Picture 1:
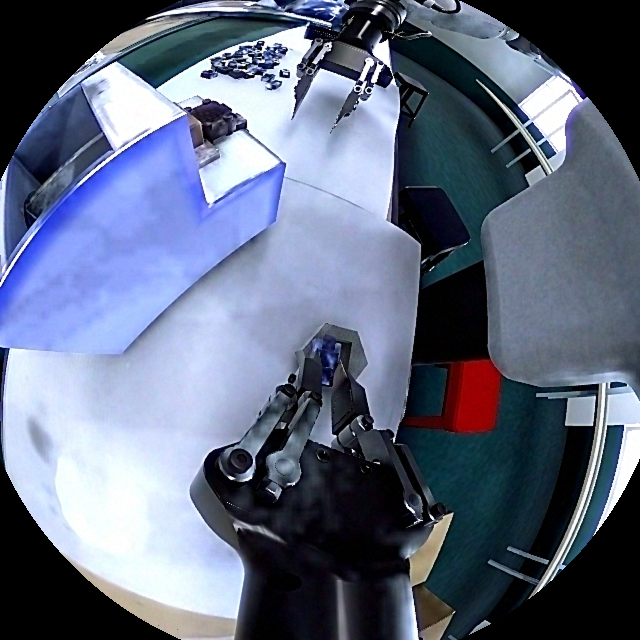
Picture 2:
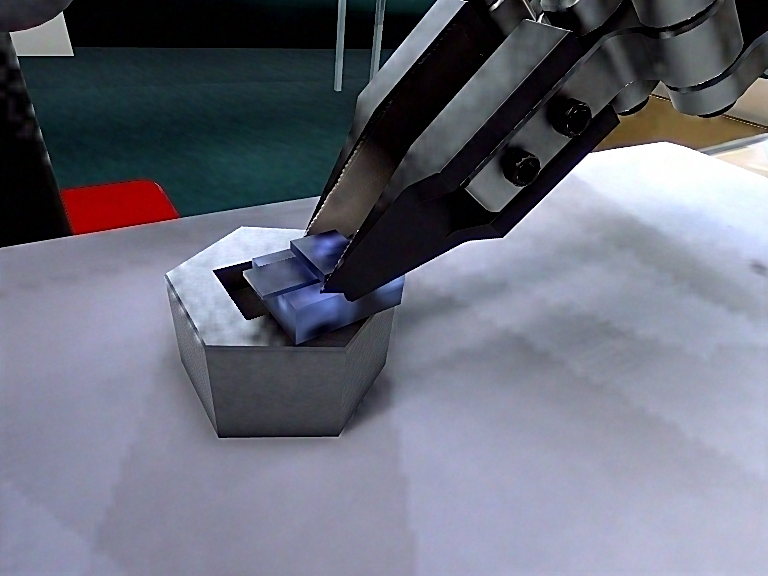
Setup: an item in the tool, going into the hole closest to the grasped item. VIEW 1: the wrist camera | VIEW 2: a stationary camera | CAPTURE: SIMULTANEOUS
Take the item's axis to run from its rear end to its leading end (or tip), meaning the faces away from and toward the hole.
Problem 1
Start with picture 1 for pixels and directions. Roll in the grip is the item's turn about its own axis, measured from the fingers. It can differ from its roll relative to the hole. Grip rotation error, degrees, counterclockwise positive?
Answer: +17°
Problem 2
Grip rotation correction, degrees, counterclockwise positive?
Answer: -17°
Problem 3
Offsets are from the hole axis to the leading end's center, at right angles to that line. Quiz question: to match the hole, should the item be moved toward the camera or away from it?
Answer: Away from it
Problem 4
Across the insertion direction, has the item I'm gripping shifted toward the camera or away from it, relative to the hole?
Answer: It has shifted toward the camera.
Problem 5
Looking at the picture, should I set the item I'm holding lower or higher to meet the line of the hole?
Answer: higher
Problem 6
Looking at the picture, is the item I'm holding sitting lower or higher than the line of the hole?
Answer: lower
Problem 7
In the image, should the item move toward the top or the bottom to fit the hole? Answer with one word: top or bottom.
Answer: top
